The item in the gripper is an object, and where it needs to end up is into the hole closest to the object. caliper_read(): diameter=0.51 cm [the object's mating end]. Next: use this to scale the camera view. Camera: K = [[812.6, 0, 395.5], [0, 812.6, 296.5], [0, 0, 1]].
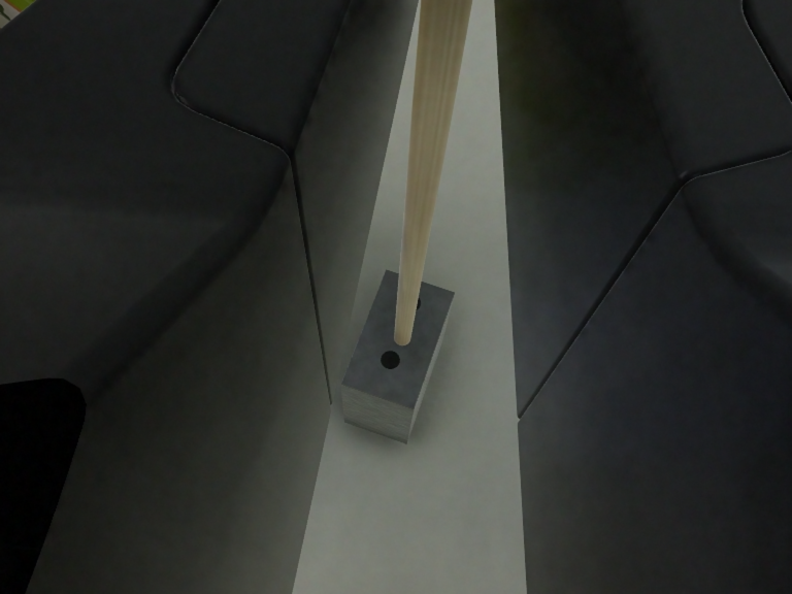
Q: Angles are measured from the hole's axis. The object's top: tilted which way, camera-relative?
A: Toward the camera.
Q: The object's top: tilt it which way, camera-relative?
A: Away from the camera.
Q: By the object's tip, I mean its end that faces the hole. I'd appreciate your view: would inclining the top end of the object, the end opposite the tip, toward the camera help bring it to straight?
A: No
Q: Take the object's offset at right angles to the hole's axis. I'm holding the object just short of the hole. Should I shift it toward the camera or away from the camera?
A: I should shift it toward the camera.
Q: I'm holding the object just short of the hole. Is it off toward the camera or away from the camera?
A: It's off away from the camera.
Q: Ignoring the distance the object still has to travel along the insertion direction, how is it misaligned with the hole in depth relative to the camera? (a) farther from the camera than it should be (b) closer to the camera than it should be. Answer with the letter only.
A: a
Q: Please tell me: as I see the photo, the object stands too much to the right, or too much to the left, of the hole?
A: Too much to the right
